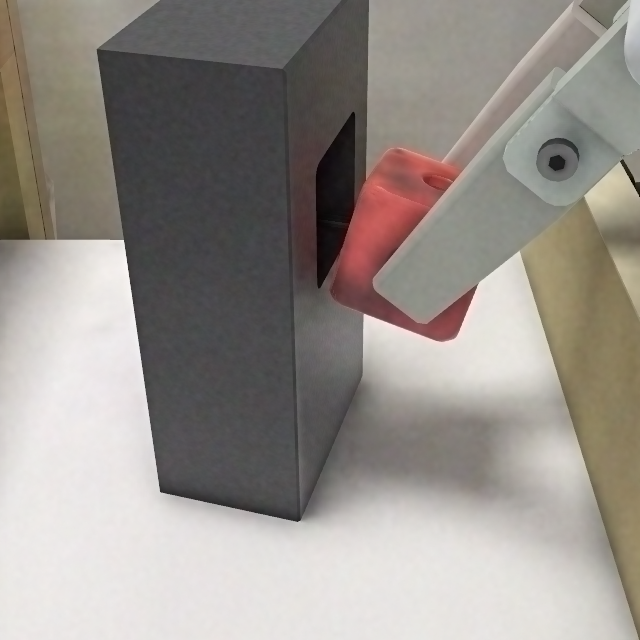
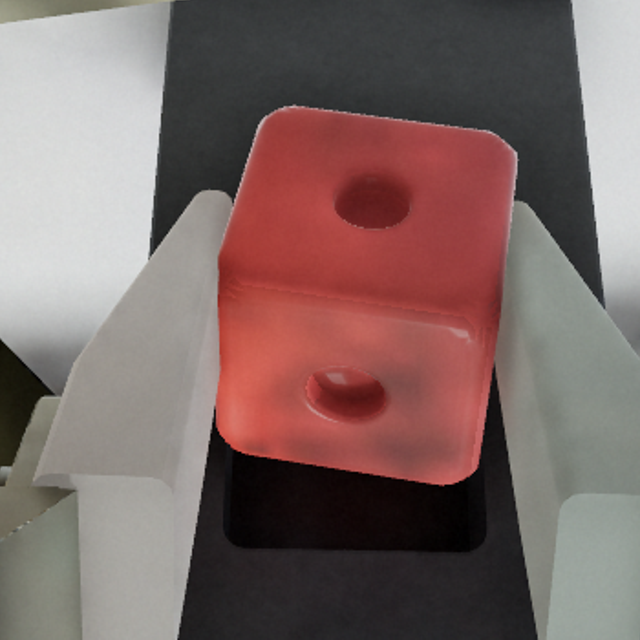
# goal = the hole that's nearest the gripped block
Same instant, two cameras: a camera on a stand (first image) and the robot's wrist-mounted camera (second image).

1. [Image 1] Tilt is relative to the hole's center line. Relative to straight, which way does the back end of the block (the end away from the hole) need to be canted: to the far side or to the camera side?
Camera side

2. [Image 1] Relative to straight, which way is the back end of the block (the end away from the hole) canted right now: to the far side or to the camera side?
Far side

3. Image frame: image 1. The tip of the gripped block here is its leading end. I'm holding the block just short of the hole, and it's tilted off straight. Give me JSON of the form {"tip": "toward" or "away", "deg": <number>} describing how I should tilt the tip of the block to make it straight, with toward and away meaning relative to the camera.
{"tip": "away", "deg": 7.4}

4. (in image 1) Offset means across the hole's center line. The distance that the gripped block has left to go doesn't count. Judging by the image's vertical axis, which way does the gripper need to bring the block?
Up

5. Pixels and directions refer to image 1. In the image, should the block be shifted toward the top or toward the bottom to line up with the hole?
Toward the top

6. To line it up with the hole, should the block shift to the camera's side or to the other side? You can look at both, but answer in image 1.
the camera's side

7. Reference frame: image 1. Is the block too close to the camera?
No.

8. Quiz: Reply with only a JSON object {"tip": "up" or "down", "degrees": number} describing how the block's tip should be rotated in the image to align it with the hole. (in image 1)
{"tip": "down", "degrees": 12.2}

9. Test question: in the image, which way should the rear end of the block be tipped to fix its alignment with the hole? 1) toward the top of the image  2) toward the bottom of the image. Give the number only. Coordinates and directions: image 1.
1

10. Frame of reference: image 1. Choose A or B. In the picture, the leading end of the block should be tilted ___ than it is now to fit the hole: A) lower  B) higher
A
